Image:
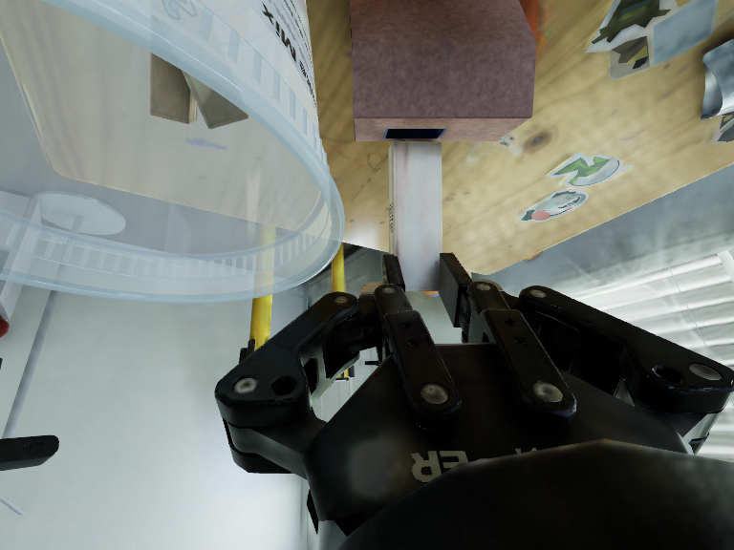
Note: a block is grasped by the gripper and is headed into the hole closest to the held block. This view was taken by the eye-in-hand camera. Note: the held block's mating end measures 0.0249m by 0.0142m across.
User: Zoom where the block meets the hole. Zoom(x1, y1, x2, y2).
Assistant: zoom(280, 90, 510, 320)
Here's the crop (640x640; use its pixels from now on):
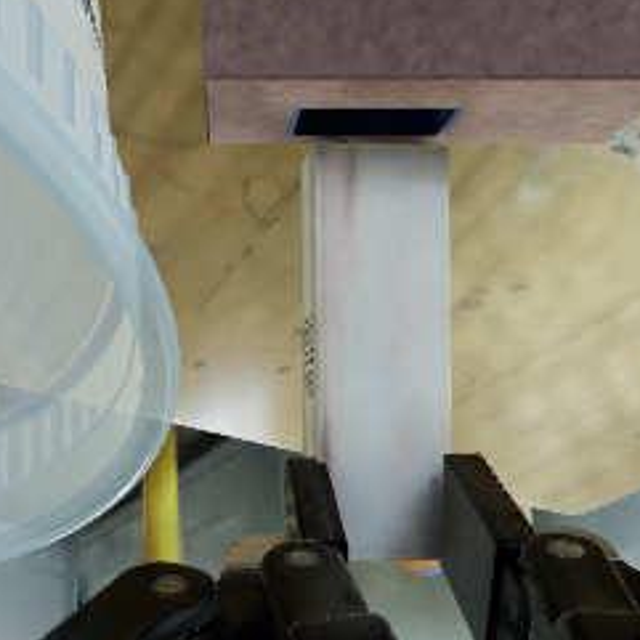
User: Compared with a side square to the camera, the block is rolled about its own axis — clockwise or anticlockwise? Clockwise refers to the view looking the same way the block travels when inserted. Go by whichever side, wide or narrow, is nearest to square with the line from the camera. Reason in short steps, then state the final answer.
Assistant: Across its leading end, its midline runs from (306, 153) to (436, 157)
Square to the camera, that would run from (305, 160) to (440, 150)
So it's rolled about 16° clockwise
Final answer: clockwise
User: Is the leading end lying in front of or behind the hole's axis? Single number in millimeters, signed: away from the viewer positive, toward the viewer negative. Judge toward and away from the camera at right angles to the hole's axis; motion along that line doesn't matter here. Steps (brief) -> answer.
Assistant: Leading end at (372, 155), hole at (371, 122)
Gap along the axis ≈ 3.4 mm
Pushed straight in, it lands at (372, 136)
Its miss has a component of 13.3 px away from the viewer
Scale that way ≈ 1.6 px/mm
Offset = 13.3 / 1.6 = 8.3 mm
Final answer: 8.3
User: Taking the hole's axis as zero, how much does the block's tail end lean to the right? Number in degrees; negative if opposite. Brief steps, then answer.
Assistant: Leading end at (372, 155)
50 mm back along its center line: (374, 426)
If it were straight, that would be at (368, 426)
The difference has a component of 6.3 px to the right
At about 5.31 px/mm, that's 6.3 / 5.31 = 1.2 mm
Its tail end leans asin(1.2 / 50) = 1° that way, so its leading end points to the left
Final answer: 1
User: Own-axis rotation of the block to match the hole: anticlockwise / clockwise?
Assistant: anticlockwise
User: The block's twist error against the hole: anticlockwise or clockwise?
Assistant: The twist error is clockwise.
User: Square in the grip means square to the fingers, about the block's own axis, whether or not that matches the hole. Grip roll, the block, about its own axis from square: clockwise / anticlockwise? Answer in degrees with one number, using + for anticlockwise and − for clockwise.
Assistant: -7
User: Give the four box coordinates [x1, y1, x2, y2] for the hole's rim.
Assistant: [293, 108, 458, 135]
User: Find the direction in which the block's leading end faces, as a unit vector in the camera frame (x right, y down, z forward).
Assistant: [-0.02, -1.00, -0.05]
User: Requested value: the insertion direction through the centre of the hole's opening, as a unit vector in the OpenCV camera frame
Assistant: [0.00, -0.99, -0.13]
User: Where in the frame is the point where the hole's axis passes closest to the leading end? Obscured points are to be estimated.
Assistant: (371, 143)
